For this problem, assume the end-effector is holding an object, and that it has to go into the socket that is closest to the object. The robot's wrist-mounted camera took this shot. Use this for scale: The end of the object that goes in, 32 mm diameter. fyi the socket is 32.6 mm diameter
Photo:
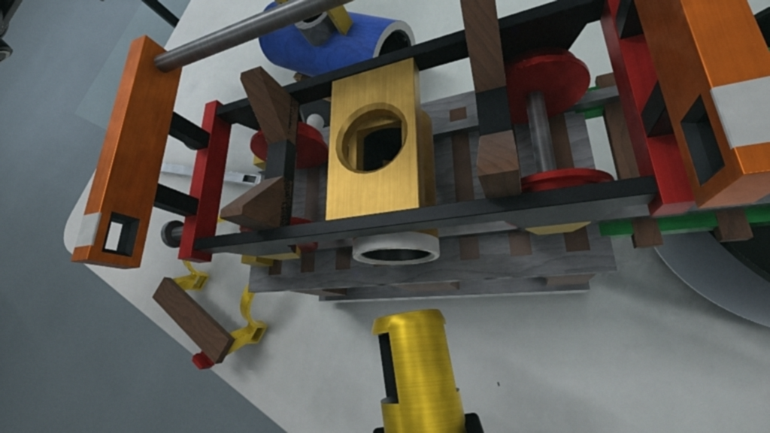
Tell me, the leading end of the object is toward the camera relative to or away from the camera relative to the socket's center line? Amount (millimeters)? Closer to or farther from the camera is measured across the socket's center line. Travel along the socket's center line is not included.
Unclear from this view: probably between 14.0 mm toward and 3.0 mm toward. A closer look or another angle would help.

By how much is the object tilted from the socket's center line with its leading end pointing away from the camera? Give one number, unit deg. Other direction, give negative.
3

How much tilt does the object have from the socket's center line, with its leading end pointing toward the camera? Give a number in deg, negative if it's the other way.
-3

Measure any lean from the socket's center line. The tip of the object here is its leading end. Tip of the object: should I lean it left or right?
Right.

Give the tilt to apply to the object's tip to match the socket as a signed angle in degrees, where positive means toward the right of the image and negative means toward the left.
+8°

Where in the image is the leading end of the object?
[406, 314]

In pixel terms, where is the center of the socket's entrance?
[395, 256]

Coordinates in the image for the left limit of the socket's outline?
[358, 257]

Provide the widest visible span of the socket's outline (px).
74 px

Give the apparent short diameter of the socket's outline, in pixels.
14 px

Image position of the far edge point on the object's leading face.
[406, 316]

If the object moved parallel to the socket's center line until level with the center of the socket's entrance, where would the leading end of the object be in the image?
[404, 254]

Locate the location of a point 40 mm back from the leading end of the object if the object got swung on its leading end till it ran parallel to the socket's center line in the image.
[410, 418]

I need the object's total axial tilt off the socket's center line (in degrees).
8°
